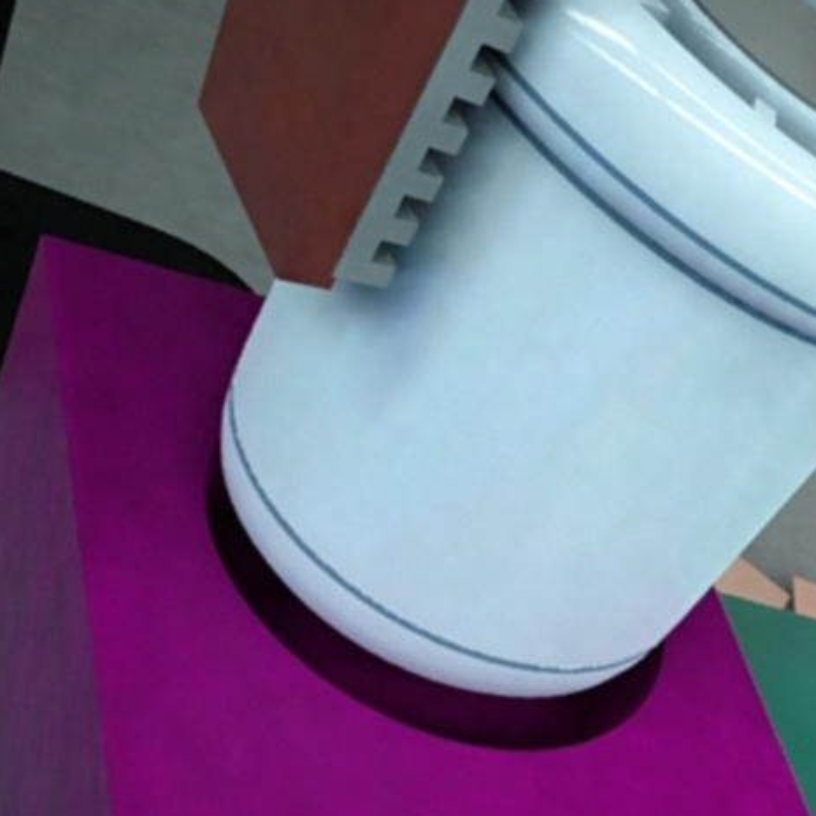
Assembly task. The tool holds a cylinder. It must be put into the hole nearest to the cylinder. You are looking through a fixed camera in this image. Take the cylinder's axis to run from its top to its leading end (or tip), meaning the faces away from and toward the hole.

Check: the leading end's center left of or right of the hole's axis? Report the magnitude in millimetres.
left, 2.1 mm

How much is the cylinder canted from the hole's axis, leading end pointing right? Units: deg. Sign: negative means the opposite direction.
-0.3

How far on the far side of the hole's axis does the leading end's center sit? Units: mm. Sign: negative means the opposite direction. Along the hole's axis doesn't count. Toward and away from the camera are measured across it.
1.8

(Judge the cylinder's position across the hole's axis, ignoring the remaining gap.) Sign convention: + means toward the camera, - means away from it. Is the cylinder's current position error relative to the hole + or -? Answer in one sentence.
The error is -.
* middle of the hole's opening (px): (461, 552)
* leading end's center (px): (454, 527)
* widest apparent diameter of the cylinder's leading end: 463 px
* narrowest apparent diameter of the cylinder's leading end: 279 px
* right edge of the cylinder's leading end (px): (636, 642)
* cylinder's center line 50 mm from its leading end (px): (696, 165)
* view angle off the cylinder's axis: 50.4°
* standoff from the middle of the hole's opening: 1.0 mm
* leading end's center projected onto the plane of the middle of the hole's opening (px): (450, 532)
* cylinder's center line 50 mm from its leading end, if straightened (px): (694, 163)
